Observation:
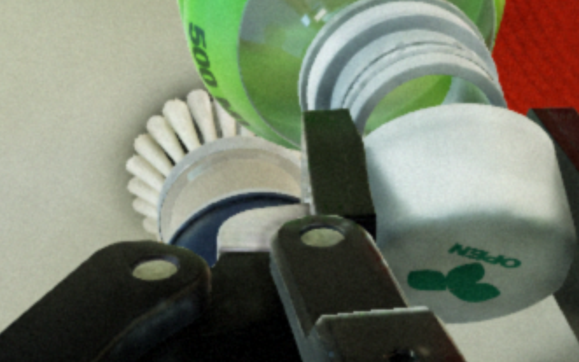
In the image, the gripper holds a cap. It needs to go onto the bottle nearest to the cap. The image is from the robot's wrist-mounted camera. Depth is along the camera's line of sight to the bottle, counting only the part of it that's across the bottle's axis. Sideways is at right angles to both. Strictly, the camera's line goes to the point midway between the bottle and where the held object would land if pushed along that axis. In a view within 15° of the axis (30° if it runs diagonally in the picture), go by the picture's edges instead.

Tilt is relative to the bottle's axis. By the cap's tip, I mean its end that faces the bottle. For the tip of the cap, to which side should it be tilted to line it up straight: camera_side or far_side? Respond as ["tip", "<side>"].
["tip", "far_side"]

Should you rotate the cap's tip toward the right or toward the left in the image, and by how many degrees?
Toward the left, 17°

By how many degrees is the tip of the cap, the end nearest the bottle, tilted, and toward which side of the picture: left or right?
17° to the right

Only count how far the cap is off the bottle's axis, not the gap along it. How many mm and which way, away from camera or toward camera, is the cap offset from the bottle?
2.1 mm toward the camera.
